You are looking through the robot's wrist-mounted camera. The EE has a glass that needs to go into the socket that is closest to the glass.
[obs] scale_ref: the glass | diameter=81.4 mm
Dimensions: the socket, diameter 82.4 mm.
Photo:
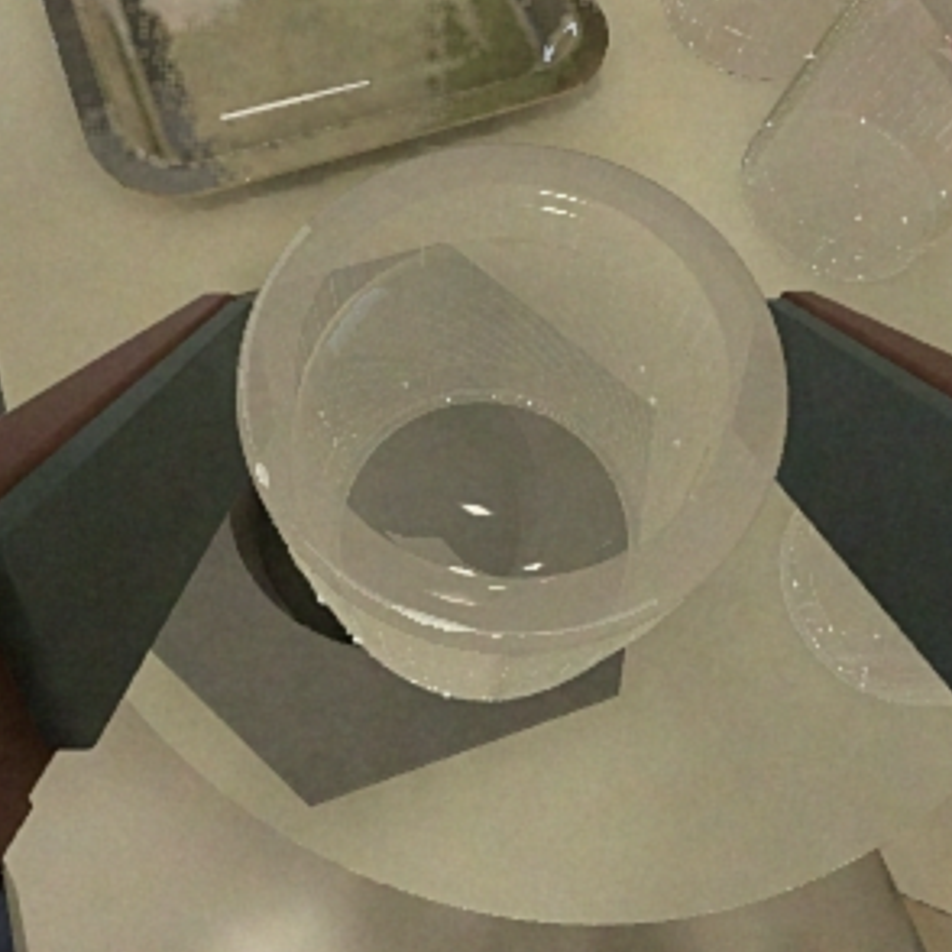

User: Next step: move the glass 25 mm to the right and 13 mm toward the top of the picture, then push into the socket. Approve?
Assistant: Not yet. That move goes the wrong way. Tilt the glass's tail end 3° to the right, pivoting on its bottom. Move the glass 25 mm to the left and 13 mm toward the top of the picture. Then slide it straight in.
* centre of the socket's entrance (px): (386, 490)
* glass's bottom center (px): (483, 535)
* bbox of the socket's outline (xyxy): [228, 351, 538, 647]
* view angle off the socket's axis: 17°
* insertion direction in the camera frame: [-0.06, 0.26, 0.96]
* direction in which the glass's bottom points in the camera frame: [0.00, 0.27, 0.96]
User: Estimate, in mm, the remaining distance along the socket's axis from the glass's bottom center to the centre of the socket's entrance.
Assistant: Unclear from this far: probably 2 to 21 mm. A closer look would settle it.
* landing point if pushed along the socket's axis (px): (481, 540)
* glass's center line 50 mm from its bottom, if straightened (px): (509, 476)
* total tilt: 4°
